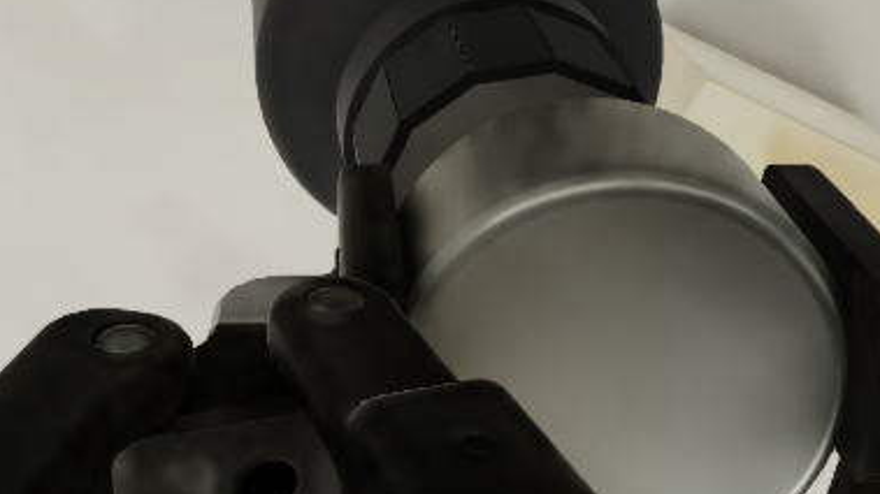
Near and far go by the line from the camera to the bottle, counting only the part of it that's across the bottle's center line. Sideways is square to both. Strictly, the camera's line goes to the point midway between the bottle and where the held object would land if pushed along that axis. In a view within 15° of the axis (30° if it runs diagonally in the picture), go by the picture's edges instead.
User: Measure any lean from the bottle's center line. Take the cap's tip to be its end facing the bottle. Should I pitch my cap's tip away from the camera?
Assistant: No.

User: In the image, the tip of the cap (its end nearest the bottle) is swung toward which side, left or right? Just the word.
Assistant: right

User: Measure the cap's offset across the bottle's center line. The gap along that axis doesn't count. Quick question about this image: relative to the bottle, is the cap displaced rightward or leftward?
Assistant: It's displaced rightward.

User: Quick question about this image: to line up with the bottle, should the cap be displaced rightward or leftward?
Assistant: It should be displaced leftward.

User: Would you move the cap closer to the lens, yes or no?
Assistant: Yes
